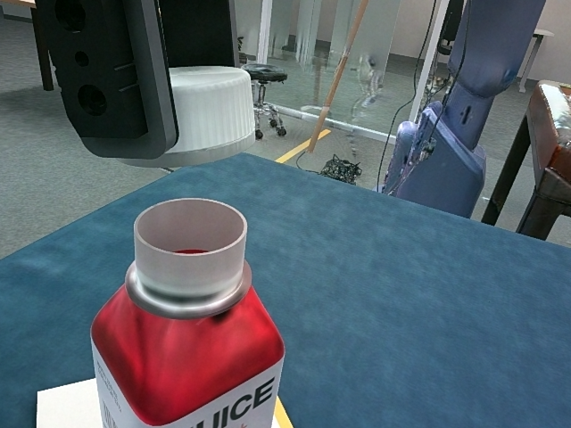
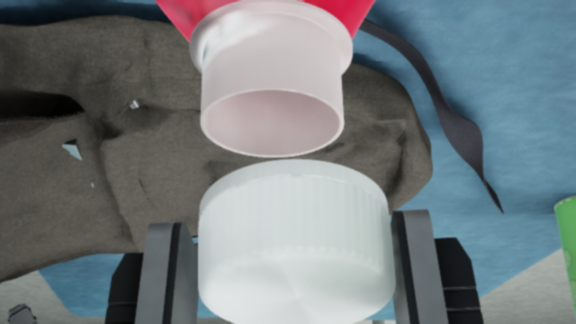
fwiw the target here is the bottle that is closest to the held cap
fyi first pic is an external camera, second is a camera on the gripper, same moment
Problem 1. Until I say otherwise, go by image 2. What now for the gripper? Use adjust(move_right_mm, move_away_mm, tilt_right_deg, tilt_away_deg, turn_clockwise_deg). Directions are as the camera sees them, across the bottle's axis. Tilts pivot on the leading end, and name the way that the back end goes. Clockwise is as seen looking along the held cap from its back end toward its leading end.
adjust(-4.6, 4.6, -1, 10, 0)
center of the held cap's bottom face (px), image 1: (186, 144)
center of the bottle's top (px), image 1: (192, 223)
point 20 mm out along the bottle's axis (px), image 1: (192, 164)
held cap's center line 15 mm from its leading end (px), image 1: (178, 93)
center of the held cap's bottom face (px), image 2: (293, 213)
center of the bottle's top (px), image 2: (272, 126)
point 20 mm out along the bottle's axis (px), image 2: (272, 204)
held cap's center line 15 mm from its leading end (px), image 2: (296, 276)
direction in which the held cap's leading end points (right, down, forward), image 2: [-0.02, -0.82, 0.58]
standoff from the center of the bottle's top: 23.7 mm
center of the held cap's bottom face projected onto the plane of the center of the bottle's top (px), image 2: (292, 117)
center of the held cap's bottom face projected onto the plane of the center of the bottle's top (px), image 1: (186, 213)
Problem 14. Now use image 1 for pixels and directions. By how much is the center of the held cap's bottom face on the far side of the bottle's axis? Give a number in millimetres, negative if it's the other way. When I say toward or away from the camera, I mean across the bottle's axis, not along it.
6.2
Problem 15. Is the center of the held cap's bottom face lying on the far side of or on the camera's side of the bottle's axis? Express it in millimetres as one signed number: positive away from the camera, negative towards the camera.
6.2
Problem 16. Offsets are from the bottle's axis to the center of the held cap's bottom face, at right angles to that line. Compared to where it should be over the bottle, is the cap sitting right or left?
left
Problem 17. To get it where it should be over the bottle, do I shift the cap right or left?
right
